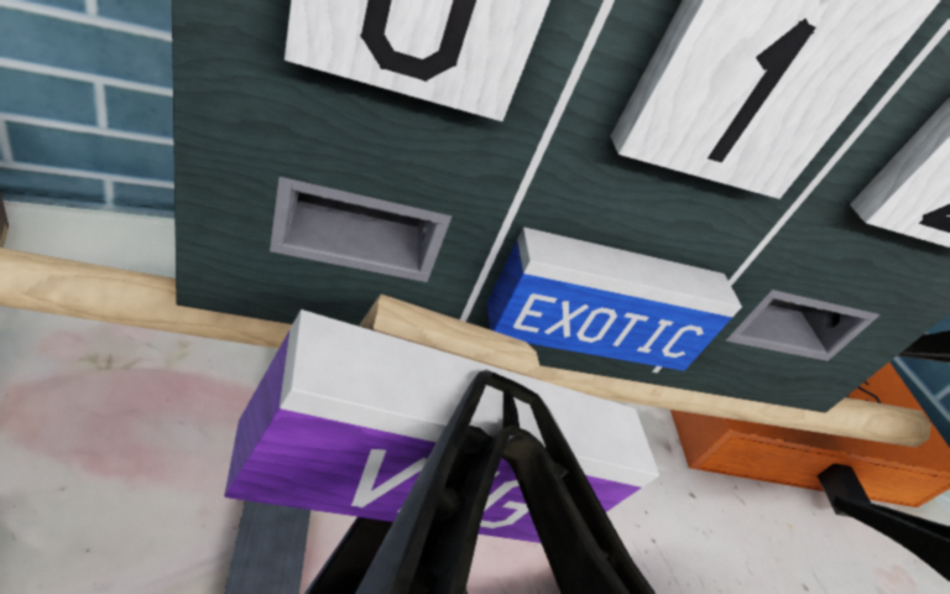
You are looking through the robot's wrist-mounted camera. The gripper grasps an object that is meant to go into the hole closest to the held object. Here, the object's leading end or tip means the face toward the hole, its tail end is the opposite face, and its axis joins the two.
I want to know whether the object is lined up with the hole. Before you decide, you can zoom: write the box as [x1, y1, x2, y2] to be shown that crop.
[280, 0, 800, 520]
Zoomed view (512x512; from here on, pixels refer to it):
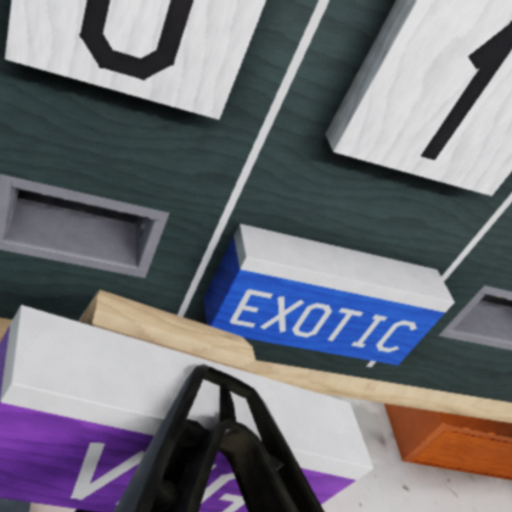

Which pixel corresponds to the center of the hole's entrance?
[78, 230]

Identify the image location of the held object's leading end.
[158, 334]

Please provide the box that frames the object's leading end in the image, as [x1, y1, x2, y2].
[66, 286, 245, 374]

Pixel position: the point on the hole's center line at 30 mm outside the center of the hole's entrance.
[70, 299]

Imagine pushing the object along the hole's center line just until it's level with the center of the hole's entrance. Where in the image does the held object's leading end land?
[154, 198]

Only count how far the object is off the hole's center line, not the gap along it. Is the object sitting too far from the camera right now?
No

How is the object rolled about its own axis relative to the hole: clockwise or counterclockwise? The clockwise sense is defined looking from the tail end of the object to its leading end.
clockwise

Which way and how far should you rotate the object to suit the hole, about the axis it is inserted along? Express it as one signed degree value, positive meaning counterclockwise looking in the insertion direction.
+13°

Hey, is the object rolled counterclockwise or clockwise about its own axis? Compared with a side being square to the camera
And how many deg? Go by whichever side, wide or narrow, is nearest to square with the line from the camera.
clockwise, 33 degrees

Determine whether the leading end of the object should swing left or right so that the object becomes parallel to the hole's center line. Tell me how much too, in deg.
right, 3 degrees

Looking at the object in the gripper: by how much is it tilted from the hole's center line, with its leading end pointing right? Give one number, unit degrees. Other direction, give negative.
-3

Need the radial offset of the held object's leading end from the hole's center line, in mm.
26.1 mm
